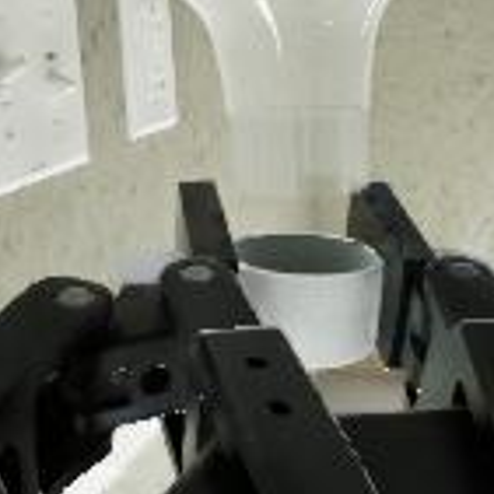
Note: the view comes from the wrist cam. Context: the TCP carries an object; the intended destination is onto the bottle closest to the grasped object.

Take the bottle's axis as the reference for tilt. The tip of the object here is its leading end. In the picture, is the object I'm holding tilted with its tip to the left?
No

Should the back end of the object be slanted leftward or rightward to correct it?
It should be slanted rightward.

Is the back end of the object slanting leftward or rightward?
It slants leftward.
